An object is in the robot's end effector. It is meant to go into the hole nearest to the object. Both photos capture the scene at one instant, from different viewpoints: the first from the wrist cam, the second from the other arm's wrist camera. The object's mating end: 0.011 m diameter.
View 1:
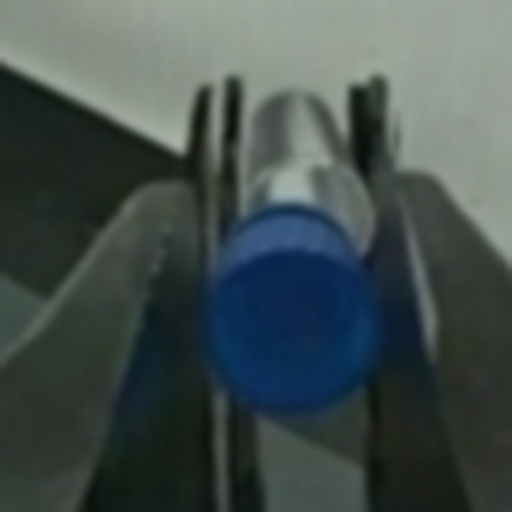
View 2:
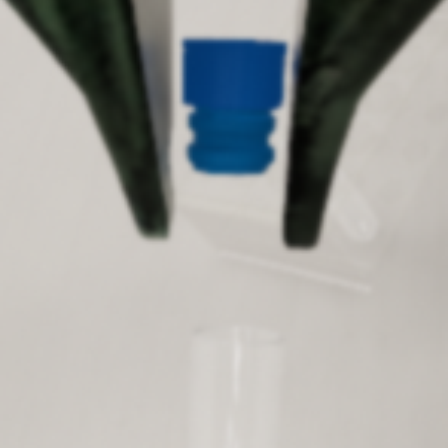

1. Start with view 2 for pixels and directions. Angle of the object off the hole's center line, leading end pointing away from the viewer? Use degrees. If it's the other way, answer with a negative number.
8
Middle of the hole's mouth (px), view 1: x=307, y=220
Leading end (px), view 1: x=287, y=260
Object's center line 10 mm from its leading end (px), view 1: x=290, y=302
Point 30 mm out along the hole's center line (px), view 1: x=317, y=285
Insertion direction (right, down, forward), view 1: [0.00, 0.03, 1.00]
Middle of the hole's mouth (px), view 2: x=238, y=334
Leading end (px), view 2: x=229, y=169
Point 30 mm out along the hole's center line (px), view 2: x=249, y=103
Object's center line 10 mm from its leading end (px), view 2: x=232, y=92
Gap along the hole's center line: 21.3 mm
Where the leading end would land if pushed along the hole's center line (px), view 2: x=222, y=333
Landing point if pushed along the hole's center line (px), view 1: x=284, y=217
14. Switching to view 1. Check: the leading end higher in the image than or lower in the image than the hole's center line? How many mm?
0.3 mm higher
